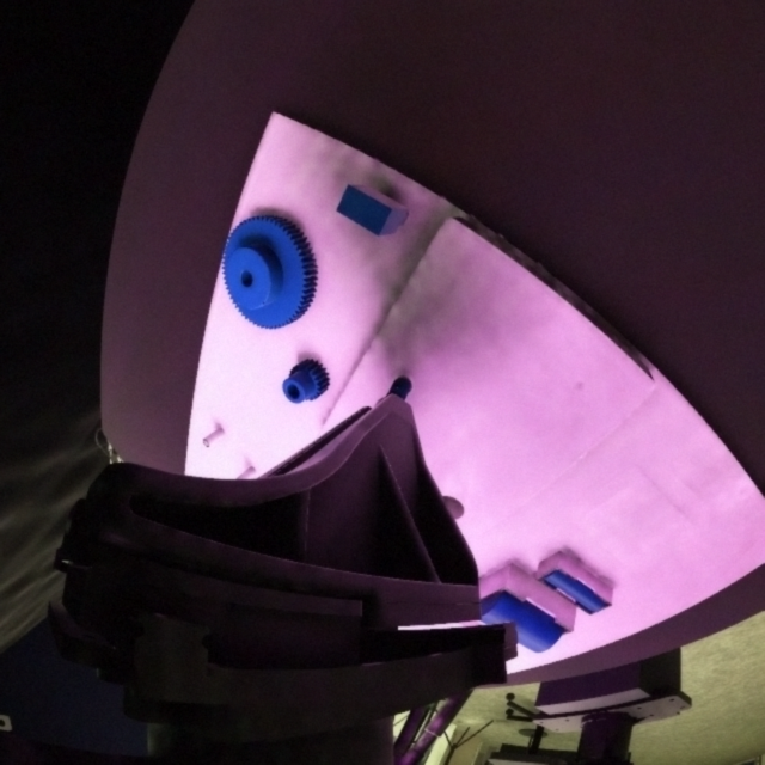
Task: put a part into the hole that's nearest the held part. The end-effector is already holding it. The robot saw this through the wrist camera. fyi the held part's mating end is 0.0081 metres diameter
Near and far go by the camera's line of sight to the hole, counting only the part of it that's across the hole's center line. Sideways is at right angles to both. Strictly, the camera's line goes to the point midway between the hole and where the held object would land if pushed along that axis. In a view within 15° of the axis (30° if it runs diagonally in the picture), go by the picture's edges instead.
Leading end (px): [402, 385]
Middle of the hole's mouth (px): [402, 384]
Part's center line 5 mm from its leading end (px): [399, 390]
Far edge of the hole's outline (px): [397, 390]
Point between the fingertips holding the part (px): [385, 406]
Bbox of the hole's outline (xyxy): [394, 375, 411, 393]
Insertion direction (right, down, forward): [0.43, -0.41, 0.80]
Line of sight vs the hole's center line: 35 deg
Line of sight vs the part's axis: 33 deg

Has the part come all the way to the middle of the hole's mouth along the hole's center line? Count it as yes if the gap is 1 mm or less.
Yes
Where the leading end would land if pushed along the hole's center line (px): [402, 384]

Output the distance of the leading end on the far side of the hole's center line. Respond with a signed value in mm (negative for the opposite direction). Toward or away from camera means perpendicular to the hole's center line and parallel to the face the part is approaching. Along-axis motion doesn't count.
0

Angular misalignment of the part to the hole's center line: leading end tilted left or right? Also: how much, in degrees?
Left, 9 deg

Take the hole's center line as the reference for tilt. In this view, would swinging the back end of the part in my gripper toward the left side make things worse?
No
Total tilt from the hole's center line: 9 deg
